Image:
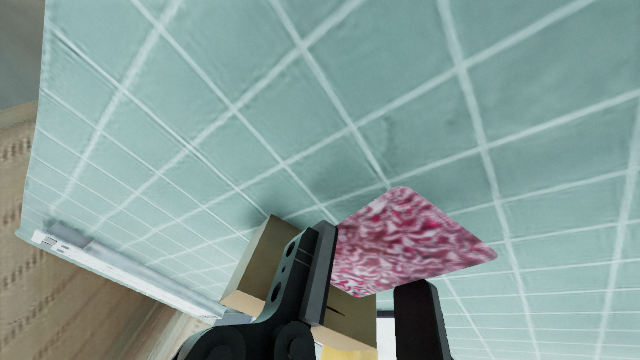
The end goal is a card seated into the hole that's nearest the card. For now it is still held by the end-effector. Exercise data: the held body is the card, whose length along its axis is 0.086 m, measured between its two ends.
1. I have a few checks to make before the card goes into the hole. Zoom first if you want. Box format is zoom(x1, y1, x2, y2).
zoom(230, 60, 530, 360)
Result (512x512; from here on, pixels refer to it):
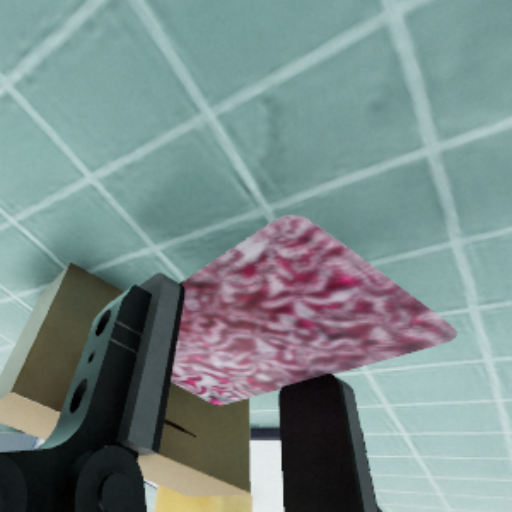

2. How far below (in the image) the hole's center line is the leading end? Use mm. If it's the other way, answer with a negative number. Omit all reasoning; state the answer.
-8.4

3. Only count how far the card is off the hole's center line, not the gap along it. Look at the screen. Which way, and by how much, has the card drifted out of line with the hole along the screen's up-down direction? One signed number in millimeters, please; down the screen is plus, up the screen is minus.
-8.4 mm

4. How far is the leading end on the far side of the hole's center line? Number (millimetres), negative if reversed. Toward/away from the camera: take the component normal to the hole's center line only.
-2.8

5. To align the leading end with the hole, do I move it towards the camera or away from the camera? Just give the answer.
Away
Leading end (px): (157,375)
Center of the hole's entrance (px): (139,408)
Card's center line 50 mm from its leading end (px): (259,332)
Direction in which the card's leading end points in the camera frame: [-0.56, 0.54, 0.63]
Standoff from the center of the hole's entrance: 21.6 mm
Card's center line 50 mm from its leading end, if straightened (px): (258,330)
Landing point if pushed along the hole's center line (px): (127,388)
